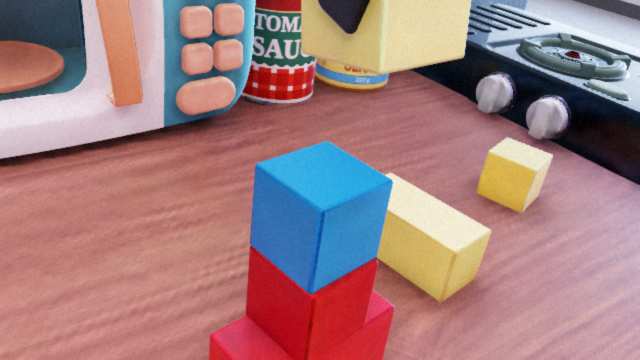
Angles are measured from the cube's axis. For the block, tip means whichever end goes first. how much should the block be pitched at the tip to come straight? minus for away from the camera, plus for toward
-5.9°
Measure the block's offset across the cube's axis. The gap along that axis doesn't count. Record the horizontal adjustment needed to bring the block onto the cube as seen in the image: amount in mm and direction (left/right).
10.0 mm left
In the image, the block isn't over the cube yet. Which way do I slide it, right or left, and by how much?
Left, 10.0 mm
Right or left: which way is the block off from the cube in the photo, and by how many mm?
Right, 10.0 mm
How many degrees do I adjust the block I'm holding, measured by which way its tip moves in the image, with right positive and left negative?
-6.7°
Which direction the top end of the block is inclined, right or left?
It is inclined to the left.
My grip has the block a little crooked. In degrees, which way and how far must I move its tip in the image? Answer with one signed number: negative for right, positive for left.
6.7°
